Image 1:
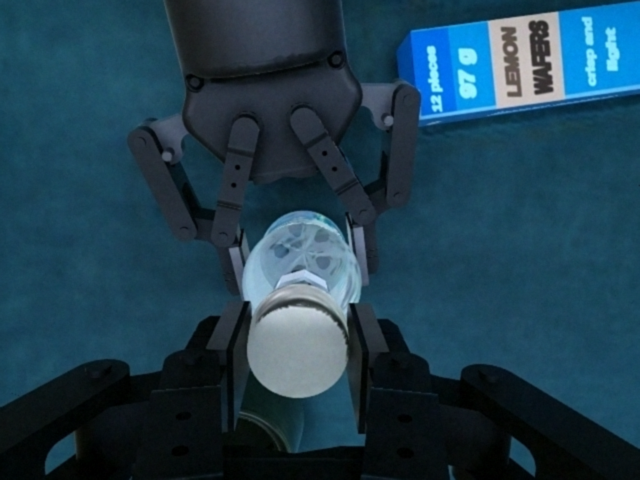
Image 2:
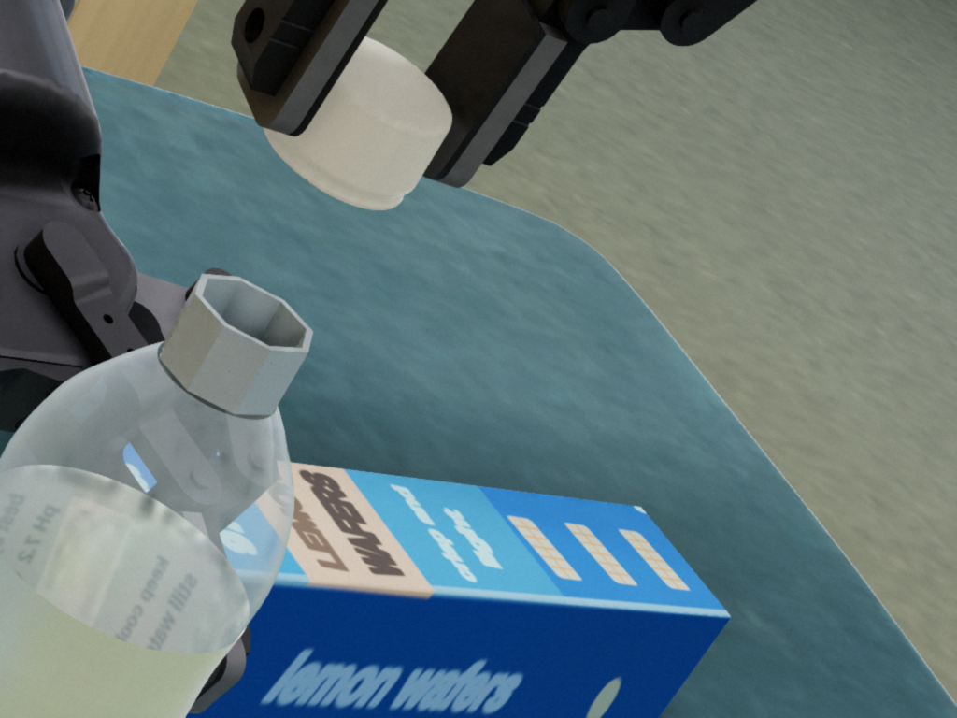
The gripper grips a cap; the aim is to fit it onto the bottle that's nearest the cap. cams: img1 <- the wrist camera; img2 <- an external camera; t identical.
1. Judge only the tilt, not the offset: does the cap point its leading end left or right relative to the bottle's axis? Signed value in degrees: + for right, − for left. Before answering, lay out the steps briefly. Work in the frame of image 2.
Leading end at (332, 157)
10 mm back along its center line: (359, 116)
If it were straight, that would be at (357, 113)
The difference has a component of 3.6 px right
At about 5.48 px/mm, that's 3.6 / 5.48 = 0.7 mm
Its tail end leans asin(0.7 / 10) = 4° that way, so its leading end points left
So: -4
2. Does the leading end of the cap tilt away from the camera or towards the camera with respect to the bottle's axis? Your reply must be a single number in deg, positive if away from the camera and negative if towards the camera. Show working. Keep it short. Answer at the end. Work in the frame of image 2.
If it were straight, the cap would be seen about 70° from end-on
It's seen about 66° from end-on
Its tail end leans 70 - 66 = 4° towards the camera, so its leading end points away from the camera
So: +4
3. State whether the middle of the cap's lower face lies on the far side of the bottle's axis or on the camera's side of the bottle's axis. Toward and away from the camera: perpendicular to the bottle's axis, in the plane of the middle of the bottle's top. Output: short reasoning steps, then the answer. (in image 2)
Image 2: leading end at (332, 157), bottle at (255, 312)
Image 1: leading end at (298, 327), bottle at (300, 308)
Let g be the gap along the axis, d the offset away from image 2's camera, and s the offset to the right in image 2
s ≈ -1.6 mm
In image 2 it looks 31.8 mm out along the axis: 0.92 g + 0.4 d = 31.8
In image 1 it looks 6.1 mm out along the axis: 0.25 g - 0.83 d + 0.5 s = 6.1
Solving: g = 33.8 mm, d = 1.9 mm
So: Far side
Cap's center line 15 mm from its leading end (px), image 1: (298, 346)
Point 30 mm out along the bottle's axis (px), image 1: (299, 331)
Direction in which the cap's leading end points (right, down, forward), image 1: [-0.03, -0.22, 0.98]
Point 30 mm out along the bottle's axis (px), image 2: (328, 182)
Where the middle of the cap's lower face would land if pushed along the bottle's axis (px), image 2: (249, 304)
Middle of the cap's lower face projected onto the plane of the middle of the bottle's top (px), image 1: (300, 302)
